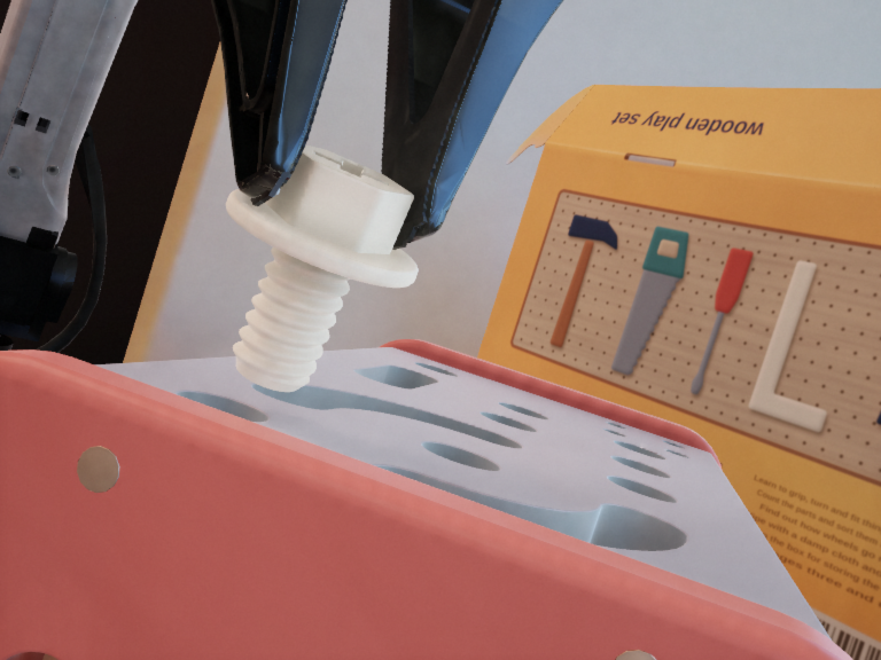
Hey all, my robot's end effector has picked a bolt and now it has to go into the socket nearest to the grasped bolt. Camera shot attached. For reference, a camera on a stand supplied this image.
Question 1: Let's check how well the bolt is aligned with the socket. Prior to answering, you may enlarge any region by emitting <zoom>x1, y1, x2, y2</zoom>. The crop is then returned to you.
<zoom>50, 100, 490, 540</zoom>
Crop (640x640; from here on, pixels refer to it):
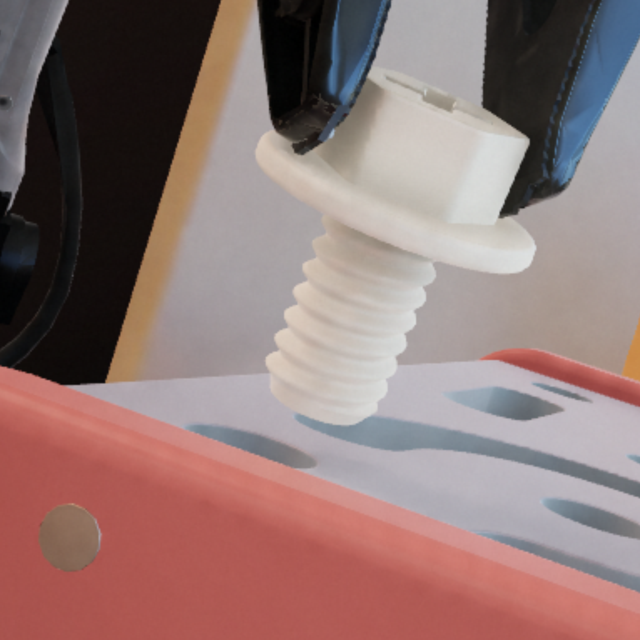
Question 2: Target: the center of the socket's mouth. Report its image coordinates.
[251, 445]
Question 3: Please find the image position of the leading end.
[318, 401]
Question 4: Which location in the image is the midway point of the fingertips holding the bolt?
[422, 161]
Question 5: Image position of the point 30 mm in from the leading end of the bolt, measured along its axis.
[414, 168]
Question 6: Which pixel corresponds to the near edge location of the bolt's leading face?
[312, 420]
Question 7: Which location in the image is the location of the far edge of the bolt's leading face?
[324, 383]
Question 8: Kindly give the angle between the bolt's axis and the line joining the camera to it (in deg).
70°
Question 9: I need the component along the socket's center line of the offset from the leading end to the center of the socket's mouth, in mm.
6 mm
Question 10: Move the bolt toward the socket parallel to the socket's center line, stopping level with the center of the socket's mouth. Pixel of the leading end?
[302, 453]
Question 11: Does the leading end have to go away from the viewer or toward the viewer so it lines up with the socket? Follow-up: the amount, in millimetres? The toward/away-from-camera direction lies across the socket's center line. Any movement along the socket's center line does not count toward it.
toward, 4 mm
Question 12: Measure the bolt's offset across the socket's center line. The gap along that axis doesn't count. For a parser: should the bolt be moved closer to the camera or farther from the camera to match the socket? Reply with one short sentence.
It should be moved closer to the camera.
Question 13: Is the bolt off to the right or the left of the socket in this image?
The right
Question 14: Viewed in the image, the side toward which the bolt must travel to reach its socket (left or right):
Left
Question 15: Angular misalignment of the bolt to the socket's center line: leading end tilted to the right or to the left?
left
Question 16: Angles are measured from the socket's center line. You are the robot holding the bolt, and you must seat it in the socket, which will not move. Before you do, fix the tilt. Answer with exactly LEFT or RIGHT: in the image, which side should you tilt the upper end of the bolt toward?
LEFT
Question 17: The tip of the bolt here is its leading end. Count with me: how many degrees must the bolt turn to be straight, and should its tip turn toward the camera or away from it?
11 degrees, toward the camera.
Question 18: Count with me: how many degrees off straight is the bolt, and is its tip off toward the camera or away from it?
11 degrees, away from the camera.
